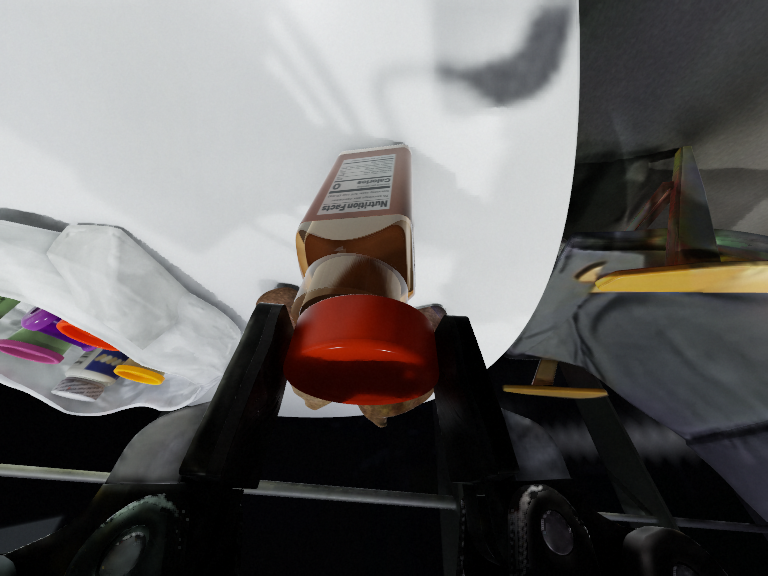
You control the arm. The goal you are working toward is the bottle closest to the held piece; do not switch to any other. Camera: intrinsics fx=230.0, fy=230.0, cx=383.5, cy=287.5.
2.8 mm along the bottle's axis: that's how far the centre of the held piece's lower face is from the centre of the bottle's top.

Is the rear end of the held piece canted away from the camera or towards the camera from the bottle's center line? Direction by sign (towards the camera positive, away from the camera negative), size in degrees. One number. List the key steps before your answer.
Leading end at (366, 337)
10 mm back along its center line: (364, 366)
If it were straight, that would be at (362, 367)
The difference has a component of 0.3 px towards the camera
At about 1.32 px/mm, that's 0.3 / 1.32 = 0.2 mm
Its rear end leans asin(0.2 / 10) = 1° that way, so its leading end points away from the camera
Final answer: +1
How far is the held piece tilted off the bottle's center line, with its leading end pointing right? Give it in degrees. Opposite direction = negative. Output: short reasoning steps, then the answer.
Leading end at (366, 337)
10 mm back along its center line: (364, 366)
If it were straight, that would be at (362, 367)
The difference has a component of 1.8 px right
At about 3.32 px/mm, that's 1.8 / 3.32 = 0.5 mm
Its rear end leans asin(0.5 / 10) = 3° that way, so its leading end points left
Final answer: -3
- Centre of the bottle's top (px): (349, 325)
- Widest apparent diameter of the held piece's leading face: 137 px
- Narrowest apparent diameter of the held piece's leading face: 72 px
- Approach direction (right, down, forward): [0.07, -0.75, 0.66]
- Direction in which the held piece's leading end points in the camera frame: [0.01, -0.74, 0.67]
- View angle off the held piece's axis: 60 deg
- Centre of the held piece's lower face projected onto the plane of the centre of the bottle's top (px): (367, 330)
